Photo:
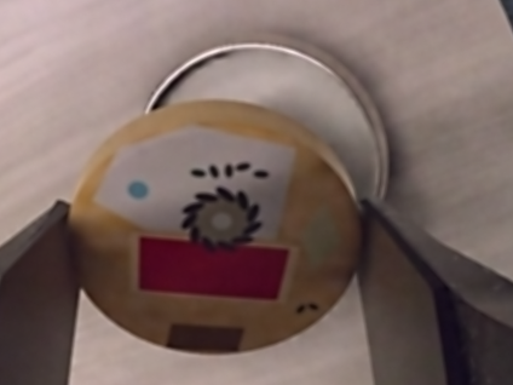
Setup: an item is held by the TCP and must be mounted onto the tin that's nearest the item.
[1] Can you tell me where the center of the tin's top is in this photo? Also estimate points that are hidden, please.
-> (253, 170)

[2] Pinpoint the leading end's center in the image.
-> (214, 231)

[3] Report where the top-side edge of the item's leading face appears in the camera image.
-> (215, 98)

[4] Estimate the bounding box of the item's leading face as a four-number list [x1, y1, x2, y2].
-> [71, 99, 357, 331]

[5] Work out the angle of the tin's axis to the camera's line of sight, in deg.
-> 19

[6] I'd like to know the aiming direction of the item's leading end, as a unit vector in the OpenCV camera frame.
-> [0.02, -0.62, 0.78]

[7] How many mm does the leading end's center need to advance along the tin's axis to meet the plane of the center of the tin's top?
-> 16.8 mm

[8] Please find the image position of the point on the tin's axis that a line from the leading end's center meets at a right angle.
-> (240, 189)

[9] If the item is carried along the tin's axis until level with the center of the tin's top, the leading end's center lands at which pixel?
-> (229, 208)

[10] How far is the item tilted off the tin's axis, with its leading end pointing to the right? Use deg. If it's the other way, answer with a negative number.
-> -13

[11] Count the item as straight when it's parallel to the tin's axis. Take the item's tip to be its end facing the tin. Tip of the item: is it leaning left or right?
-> Left.

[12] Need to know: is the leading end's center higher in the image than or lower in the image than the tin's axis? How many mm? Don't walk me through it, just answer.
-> 11.2 mm lower

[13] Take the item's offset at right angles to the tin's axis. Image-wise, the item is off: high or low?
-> Low

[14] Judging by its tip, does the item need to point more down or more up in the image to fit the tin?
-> down

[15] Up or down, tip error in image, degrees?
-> Up 14°

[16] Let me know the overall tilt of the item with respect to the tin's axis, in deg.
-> 20
